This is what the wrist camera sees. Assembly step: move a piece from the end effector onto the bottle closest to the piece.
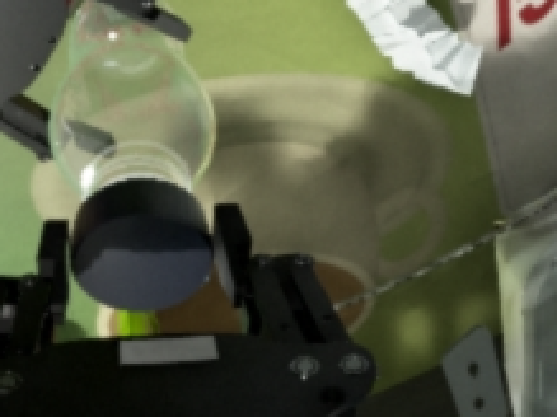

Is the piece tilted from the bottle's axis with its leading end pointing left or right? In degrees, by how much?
0°
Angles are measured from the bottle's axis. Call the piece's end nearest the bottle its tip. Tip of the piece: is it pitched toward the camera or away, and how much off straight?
Toward, 5°
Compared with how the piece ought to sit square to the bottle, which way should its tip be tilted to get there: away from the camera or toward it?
Away from the camera
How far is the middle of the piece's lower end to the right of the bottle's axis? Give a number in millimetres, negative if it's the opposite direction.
-0.3
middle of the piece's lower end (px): (140, 229)
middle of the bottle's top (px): (139, 219)
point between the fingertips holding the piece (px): (141, 236)
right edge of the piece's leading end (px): (207, 222)
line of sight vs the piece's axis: 39°
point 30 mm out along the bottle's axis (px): (145, 275)
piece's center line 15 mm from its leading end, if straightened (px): (142, 257)
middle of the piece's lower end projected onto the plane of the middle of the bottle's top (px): (138, 218)
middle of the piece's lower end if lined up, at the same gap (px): (140, 230)
